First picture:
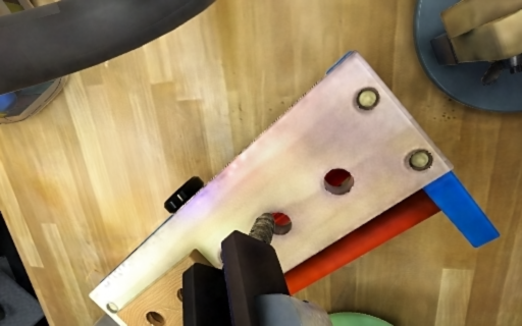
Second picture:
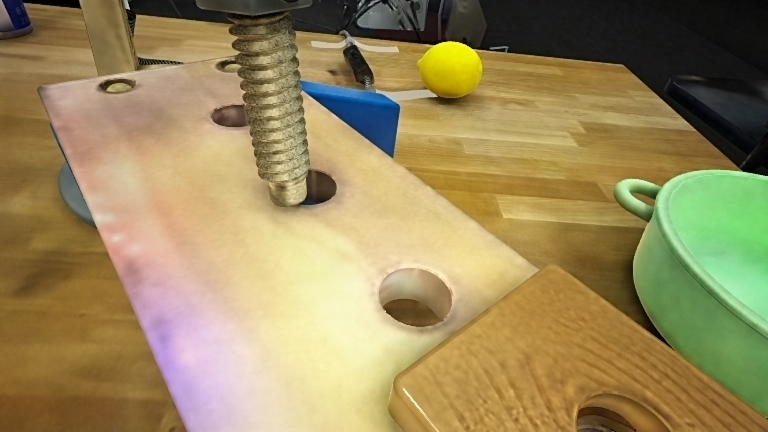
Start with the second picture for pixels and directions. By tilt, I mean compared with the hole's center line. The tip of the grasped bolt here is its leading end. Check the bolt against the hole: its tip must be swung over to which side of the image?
Left
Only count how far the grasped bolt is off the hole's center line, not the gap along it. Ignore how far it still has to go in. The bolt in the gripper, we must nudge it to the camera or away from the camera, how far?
Away from the camera, 5.4 mm.
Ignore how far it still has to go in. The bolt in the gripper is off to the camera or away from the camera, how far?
To the camera, 5.4 mm.
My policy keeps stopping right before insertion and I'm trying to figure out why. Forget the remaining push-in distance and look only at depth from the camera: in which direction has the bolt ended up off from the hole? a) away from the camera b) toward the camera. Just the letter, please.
b
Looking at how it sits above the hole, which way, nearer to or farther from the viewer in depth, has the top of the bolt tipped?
Away from the viewer
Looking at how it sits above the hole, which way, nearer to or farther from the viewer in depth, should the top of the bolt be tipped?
Toward the viewer
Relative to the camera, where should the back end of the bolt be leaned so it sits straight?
Toward the camera
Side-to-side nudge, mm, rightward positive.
4.5 mm
